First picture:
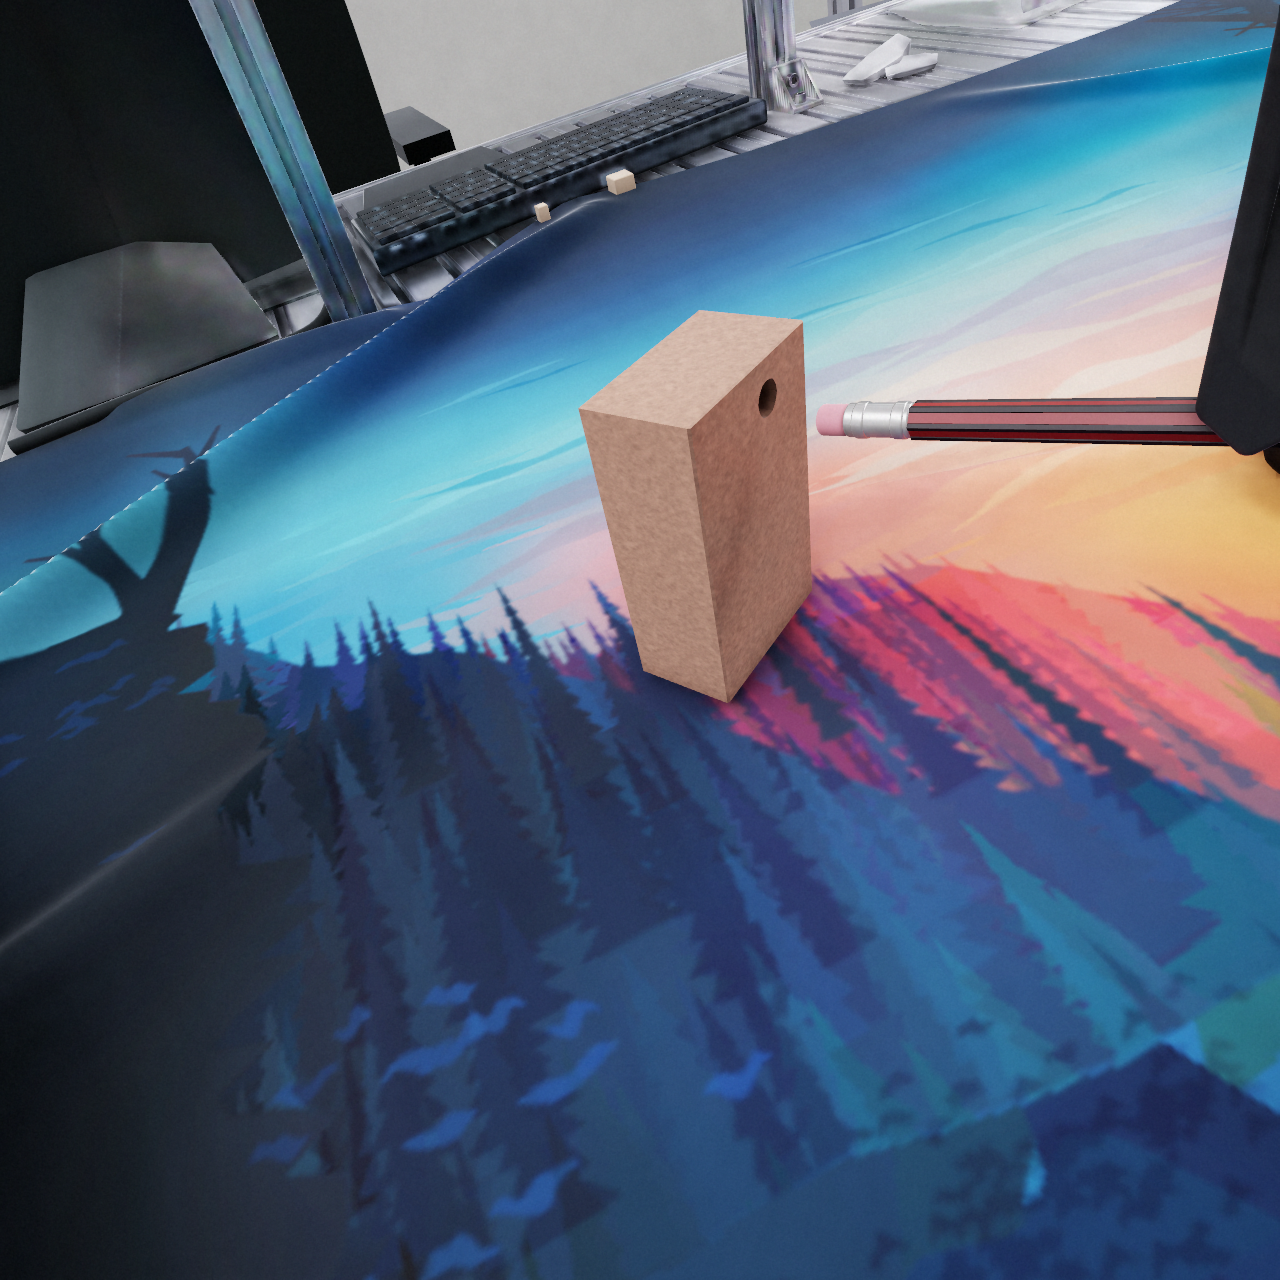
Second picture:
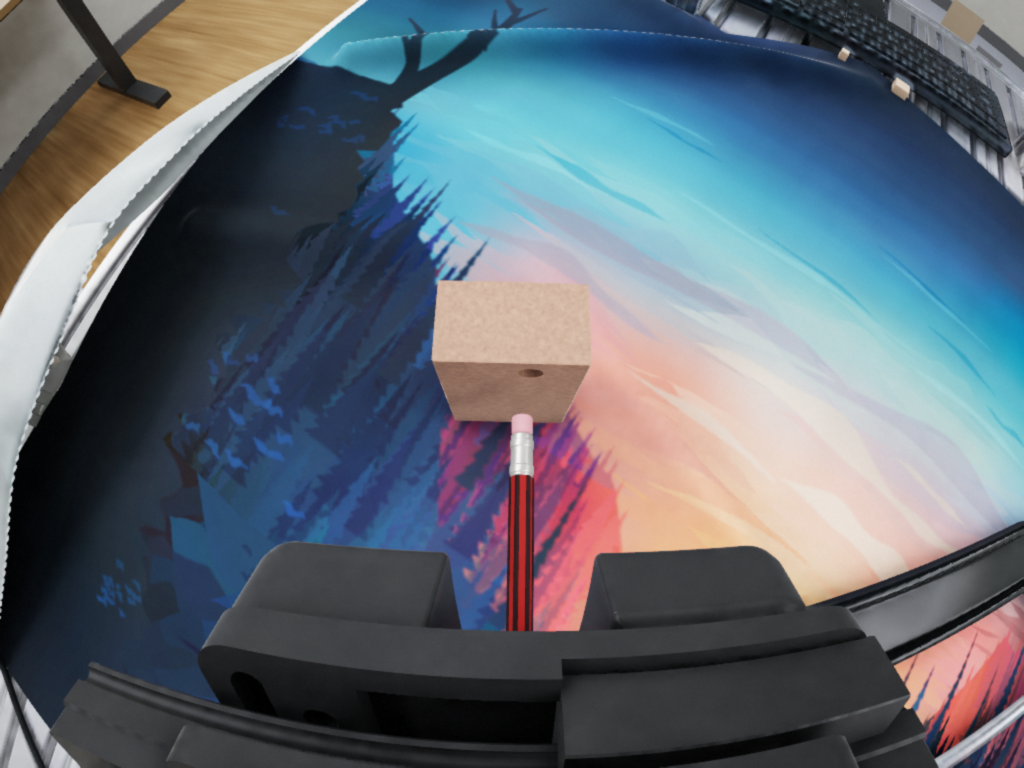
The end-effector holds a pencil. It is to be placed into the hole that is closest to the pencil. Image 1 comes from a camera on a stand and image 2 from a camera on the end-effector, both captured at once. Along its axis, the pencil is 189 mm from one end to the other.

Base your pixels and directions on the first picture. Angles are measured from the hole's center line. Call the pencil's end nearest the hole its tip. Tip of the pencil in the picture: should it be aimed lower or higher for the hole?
higher
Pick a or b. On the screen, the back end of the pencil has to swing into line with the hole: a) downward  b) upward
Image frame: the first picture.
a
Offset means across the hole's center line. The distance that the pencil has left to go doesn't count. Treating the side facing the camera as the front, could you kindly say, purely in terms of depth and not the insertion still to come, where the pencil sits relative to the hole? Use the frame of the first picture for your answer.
In front of it
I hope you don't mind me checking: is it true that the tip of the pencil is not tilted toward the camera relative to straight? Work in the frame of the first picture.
Yes
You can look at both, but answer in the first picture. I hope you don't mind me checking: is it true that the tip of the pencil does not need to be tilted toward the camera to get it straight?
No
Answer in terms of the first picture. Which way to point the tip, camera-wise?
Toward the camera.
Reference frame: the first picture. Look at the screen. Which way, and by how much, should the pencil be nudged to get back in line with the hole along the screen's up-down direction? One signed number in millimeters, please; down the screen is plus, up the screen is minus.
-3 mm
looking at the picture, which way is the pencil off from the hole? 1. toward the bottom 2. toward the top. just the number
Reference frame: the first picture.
1
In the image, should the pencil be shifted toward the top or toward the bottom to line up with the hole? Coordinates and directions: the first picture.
Toward the top
